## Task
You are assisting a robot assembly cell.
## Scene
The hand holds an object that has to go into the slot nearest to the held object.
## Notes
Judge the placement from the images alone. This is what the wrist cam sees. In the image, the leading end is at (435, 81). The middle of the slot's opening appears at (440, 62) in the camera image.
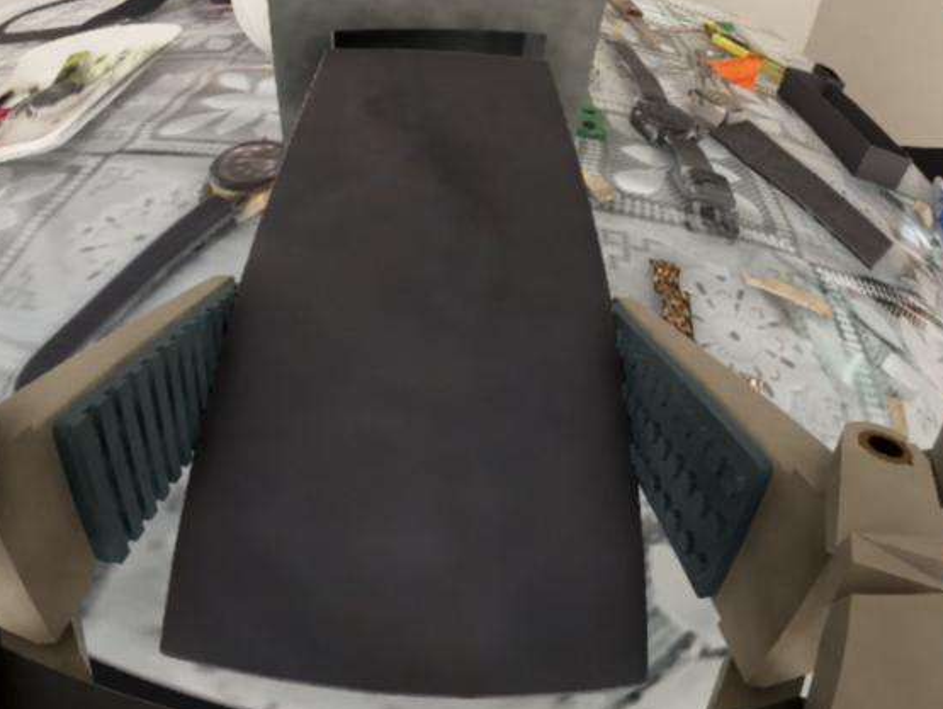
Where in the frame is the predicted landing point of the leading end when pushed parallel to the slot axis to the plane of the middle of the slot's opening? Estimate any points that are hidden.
(432, 71)
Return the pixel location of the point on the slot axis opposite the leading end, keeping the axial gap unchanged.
(444, 72)
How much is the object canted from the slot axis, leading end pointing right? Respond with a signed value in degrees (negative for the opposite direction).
12
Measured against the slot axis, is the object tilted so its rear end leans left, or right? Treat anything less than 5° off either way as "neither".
Left
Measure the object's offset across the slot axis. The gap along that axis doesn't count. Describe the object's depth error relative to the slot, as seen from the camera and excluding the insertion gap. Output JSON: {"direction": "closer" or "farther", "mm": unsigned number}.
{"direction": "farther", "mm": 1.8}
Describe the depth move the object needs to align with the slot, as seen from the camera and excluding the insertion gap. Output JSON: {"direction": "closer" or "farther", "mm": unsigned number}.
{"direction": "closer", "mm": 1.8}
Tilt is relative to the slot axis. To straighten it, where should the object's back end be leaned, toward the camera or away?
It should be leaned toward the camera.
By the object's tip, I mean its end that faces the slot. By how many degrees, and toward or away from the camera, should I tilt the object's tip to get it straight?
2 degrees, away from the camera.
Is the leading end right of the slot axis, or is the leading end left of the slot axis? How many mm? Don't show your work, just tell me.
3.4 mm left
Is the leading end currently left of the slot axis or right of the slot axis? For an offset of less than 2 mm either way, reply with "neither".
Left
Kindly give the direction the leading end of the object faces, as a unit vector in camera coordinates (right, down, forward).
[0.05, -0.82, 0.57]
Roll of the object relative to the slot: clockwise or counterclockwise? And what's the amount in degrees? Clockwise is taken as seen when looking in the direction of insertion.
1° counterclockwise
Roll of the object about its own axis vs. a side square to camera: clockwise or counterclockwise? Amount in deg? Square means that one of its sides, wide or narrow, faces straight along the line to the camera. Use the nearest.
2° counterclockwise
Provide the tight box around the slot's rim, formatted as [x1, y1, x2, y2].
[330, 31, 547, 98]
